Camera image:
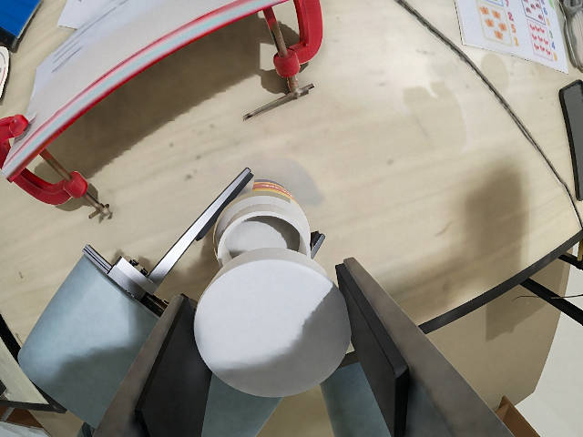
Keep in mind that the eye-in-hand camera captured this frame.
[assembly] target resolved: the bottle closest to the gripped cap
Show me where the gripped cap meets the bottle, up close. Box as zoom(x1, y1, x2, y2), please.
zoom(130, 130, 370, 370)
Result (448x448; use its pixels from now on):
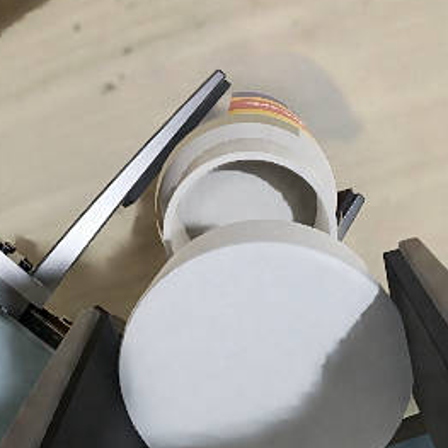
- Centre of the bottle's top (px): (250, 237)
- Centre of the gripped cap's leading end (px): (266, 343)
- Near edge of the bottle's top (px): (246, 150)
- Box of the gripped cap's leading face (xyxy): [140, 220, 391, 447]
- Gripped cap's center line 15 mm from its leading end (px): (266, 375)
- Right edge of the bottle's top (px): (338, 232)
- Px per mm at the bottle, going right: 3.8
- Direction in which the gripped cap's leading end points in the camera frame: [-0.06, -0.07, 1.00]
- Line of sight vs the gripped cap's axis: 23°
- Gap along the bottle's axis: 38 mm
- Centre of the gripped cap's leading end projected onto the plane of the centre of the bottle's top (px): (260, 267)
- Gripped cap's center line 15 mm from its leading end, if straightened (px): (269, 387)
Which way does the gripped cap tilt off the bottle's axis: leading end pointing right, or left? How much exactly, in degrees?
Right, 2°
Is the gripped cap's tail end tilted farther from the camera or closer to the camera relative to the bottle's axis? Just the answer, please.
Closer
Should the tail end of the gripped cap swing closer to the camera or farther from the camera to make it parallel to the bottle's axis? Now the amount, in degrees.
Farther, 10°
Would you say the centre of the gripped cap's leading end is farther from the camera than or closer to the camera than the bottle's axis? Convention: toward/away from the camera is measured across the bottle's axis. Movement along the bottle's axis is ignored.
Farther
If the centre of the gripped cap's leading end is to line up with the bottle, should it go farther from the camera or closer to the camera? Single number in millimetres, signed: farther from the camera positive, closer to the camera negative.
-9
